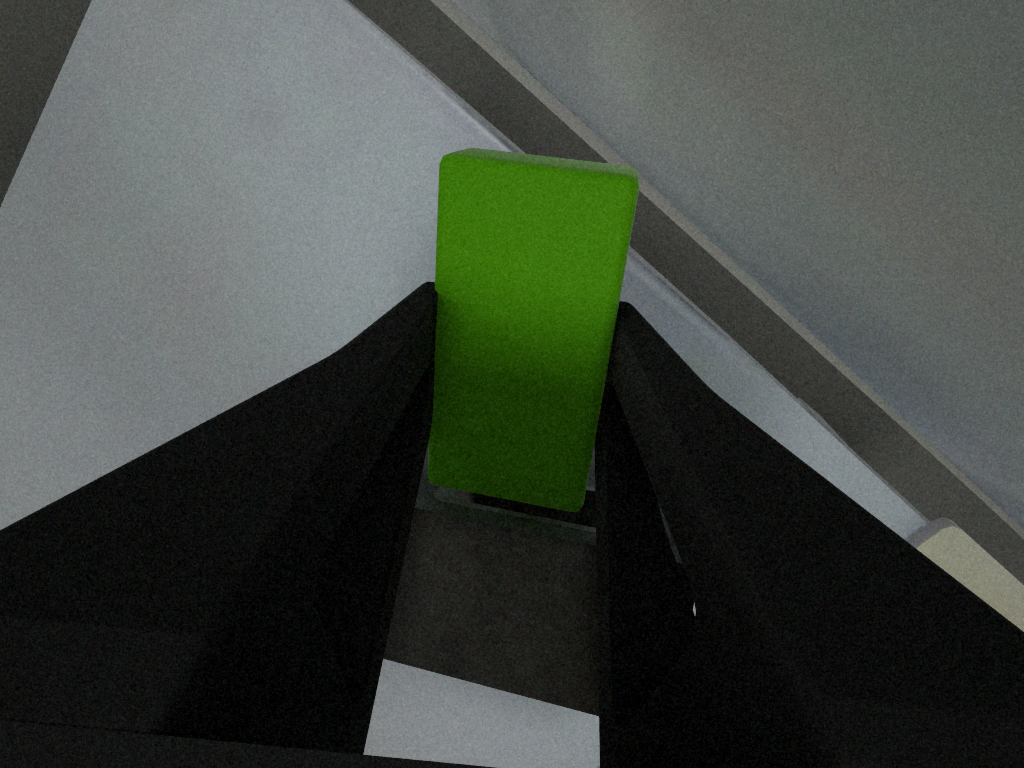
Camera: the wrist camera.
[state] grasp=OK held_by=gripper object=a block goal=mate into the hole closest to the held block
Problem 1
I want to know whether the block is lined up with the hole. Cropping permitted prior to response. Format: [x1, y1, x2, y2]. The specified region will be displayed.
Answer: [160, 100, 770, 710]
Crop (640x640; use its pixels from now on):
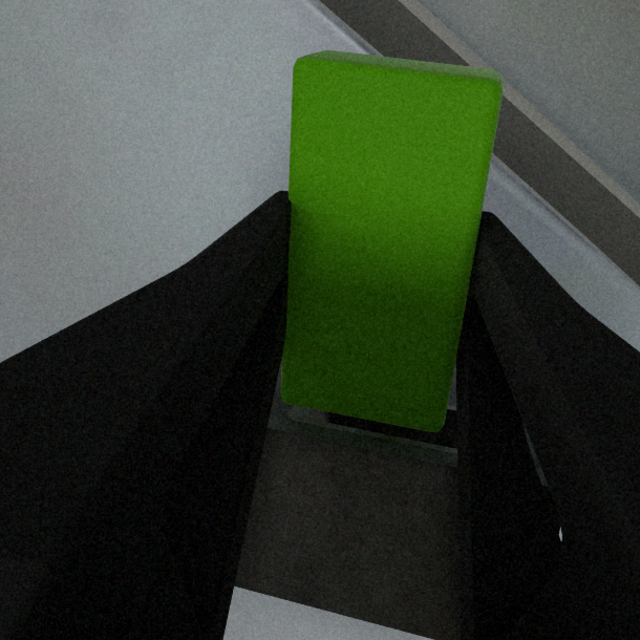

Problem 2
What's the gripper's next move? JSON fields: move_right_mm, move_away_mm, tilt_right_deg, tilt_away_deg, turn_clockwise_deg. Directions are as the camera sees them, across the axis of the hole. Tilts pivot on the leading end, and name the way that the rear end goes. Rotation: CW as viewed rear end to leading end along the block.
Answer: {"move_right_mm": 5.8, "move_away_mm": 0.0, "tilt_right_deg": 0, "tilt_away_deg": 11, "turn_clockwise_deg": 4}

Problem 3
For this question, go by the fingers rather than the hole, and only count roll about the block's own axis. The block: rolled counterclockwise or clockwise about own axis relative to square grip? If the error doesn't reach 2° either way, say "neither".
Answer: clockwise

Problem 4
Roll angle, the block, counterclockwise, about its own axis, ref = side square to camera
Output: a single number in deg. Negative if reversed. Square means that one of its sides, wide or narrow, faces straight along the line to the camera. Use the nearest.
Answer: -8
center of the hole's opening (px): [396, 416]
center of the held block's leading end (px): [366, 398]
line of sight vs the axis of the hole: 65°
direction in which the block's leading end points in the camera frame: [-0.09, 0.90, 0.43]
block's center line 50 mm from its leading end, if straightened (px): [397, 116]
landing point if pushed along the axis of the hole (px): [365, 412]
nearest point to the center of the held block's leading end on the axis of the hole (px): [397, 402]
